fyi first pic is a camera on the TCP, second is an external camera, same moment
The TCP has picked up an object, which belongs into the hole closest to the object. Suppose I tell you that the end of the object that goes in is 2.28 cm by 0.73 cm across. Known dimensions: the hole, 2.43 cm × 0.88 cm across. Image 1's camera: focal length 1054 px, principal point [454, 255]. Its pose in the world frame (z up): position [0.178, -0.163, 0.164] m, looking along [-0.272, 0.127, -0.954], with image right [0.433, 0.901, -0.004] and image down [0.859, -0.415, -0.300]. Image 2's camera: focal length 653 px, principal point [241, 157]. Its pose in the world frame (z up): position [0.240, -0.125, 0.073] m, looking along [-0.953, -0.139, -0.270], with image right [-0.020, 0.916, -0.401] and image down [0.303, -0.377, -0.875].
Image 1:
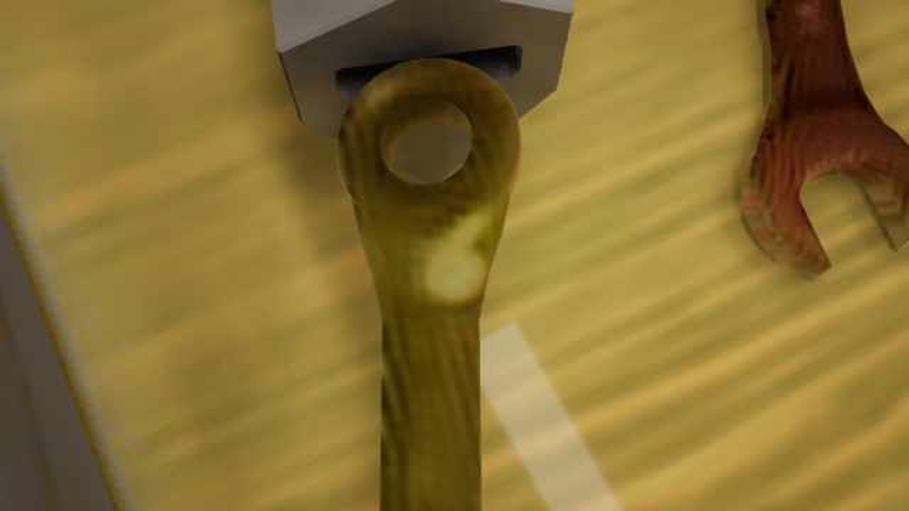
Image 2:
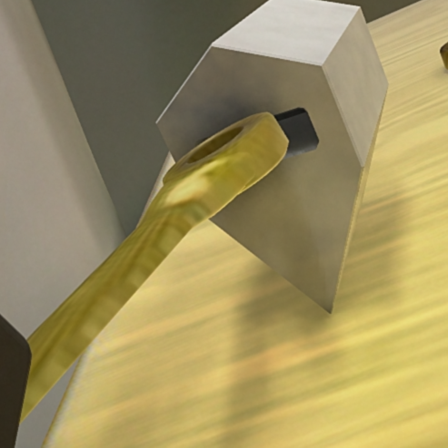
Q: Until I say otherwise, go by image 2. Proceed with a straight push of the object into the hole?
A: No. Tilt the object's back end 7° right and 4° toward the top of the picture, pivoting on its leading end. Twist it 9° clockwise, as seen from its back end. Shift the object 0.8 mm right and 2.1 mm toward the bottom of the picture. Then push it straight in.
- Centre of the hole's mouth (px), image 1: [429, 73]
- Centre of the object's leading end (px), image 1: [430, 67]
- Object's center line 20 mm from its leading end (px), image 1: [431, 215]
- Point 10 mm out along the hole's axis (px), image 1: [440, 143]
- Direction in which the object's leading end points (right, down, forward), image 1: [-0.01, -0.96, 0.29]
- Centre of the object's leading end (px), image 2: [250, 134]
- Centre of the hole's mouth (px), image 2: [255, 144]
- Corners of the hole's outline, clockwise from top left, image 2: [192, 142], [304, 105], [322, 147], [210, 180]
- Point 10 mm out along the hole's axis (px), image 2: [240, 166]
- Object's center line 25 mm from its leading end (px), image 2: [190, 200]
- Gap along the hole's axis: 0.3 mm
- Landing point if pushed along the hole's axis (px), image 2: [251, 134]
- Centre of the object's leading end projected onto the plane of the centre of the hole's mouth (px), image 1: [429, 64]
